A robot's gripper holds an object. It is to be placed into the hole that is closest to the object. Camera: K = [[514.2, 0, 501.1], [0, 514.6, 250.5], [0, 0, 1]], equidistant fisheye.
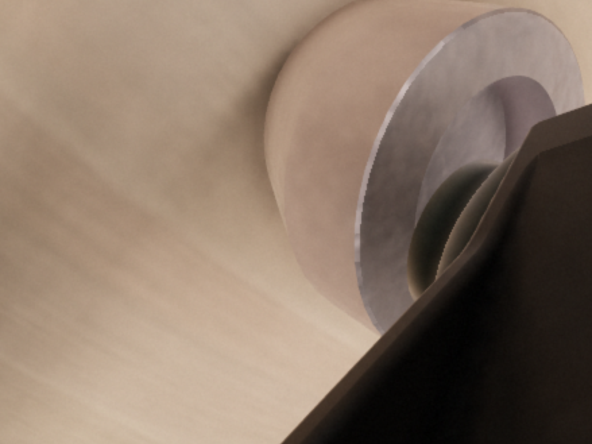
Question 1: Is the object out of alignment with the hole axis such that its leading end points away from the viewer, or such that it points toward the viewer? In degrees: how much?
0°
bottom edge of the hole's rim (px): (453, 300)
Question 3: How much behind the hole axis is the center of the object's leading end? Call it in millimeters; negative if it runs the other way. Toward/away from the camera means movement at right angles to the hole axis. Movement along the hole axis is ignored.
-32.7
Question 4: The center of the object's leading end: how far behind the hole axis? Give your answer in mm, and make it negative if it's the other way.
-32.7
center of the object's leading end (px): (466, 239)
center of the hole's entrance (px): (498, 192)
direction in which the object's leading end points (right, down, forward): [-0.79, -0.37, 0.48]
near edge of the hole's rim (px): (430, 158)
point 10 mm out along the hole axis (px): (528, 203)
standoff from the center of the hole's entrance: 17.0 mm
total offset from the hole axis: 35.2 mm
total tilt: 1°
